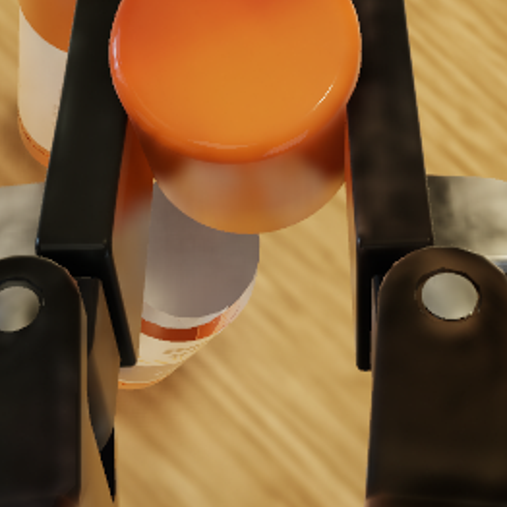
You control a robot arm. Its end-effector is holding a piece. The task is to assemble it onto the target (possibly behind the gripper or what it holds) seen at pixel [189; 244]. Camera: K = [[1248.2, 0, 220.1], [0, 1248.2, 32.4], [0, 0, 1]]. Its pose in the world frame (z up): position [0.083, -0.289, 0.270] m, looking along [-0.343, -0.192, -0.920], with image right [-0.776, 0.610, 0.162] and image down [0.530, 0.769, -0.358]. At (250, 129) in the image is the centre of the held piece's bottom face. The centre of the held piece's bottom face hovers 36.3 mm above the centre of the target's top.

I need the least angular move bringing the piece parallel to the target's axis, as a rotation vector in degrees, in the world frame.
[-11, -9, 0]

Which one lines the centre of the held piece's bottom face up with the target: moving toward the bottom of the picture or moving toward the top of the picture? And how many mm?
7 mm down

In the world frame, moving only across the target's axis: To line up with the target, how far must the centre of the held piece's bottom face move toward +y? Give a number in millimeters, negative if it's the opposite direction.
4

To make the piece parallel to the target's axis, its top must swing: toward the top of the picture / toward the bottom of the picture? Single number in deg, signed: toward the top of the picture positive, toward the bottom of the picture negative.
-3

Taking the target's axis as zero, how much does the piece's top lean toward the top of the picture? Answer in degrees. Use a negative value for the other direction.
3

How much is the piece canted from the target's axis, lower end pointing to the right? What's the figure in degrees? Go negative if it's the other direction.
14

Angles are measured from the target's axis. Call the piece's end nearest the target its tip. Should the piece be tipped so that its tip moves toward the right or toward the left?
Its tip should move toward the left.

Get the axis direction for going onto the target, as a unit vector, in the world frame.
[0.00, 0.00, -1.00]
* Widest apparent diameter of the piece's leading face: 216 px
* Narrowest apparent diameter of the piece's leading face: 203 px
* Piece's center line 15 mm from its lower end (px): (242, 83)
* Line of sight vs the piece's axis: 20 degrees
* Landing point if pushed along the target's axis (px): (206, 199)
